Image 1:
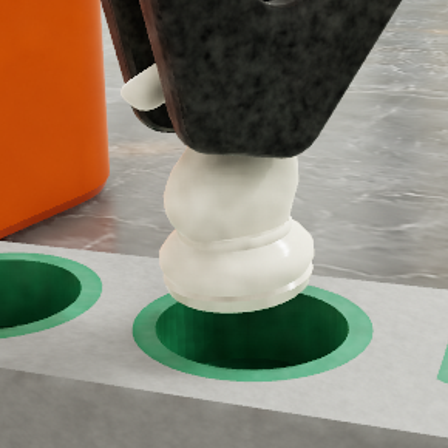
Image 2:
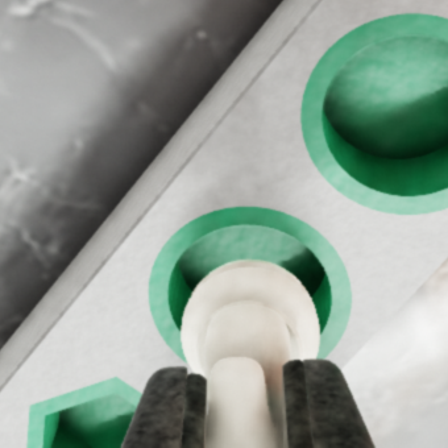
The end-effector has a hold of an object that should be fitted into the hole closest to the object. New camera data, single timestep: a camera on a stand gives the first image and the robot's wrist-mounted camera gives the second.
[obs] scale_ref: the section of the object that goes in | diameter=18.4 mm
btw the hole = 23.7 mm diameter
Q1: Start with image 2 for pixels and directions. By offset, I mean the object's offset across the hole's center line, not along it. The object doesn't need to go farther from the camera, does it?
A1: Yes, it does.
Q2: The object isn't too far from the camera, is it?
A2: No, it isn't.
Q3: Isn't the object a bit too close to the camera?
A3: Yes
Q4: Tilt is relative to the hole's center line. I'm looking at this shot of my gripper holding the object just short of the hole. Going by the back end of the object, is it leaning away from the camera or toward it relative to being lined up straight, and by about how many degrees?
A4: Toward the camera, 4°
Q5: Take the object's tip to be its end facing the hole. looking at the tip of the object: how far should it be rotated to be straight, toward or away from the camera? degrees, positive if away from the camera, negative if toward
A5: -4°
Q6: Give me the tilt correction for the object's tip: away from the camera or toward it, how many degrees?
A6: Toward the camera, 4°
